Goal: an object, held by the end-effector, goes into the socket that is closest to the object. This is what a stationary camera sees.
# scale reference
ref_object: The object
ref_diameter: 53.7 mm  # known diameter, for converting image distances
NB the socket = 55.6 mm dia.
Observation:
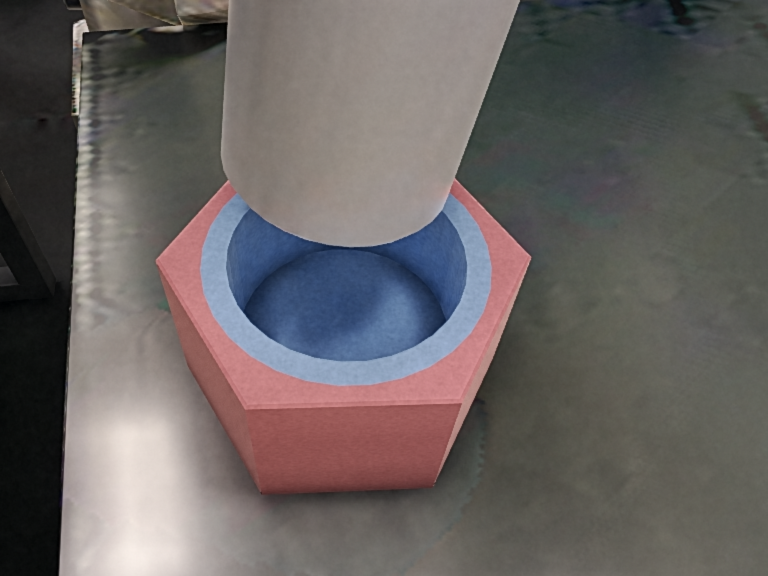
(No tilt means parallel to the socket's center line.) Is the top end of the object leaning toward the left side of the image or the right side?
Right side

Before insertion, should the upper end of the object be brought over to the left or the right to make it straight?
left

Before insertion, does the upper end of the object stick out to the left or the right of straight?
right

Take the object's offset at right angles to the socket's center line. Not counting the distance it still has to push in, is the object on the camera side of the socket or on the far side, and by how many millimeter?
On the far side, 19 mm.

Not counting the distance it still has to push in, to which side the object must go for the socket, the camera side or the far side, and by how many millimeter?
To the camera side, 19 mm.

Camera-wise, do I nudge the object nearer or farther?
nearer

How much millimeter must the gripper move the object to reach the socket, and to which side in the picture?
3 mm to the right

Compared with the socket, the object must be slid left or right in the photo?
Right

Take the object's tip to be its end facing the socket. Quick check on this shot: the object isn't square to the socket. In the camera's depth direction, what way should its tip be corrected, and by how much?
Away from the camera, 6°

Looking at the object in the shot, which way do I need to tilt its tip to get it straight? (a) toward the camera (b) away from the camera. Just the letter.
b
